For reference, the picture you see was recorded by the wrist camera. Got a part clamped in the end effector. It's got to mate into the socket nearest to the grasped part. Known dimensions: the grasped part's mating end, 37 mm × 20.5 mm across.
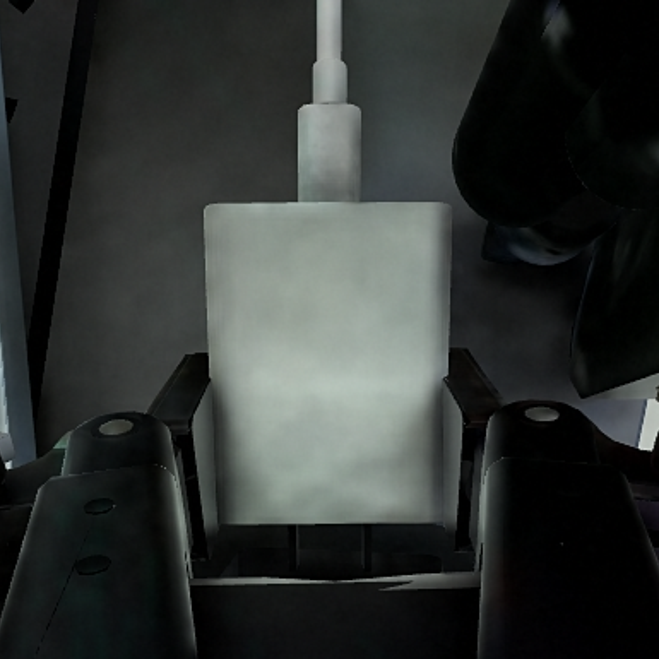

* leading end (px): [330, 568]
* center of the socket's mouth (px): [332, 573]
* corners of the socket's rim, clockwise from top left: [241, 546], [442, 555], [443, 606], [206, 594]
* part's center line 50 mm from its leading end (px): [327, 263]
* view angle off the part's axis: 79 deg
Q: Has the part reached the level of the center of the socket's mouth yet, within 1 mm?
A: yes
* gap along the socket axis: 1.0 mm
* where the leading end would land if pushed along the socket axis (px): [330, 573]
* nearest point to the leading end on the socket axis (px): [332, 568]
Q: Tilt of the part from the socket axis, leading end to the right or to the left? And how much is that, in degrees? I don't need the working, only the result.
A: 0 deg
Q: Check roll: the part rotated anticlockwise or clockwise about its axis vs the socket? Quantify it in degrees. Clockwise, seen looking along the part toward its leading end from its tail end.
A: anticlockwise, 8 deg
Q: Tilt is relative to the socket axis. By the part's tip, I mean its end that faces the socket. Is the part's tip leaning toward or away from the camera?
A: It's leaning toward the camera.
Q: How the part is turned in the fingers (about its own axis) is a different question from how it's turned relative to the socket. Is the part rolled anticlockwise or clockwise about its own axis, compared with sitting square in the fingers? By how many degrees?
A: clockwise, 1 deg
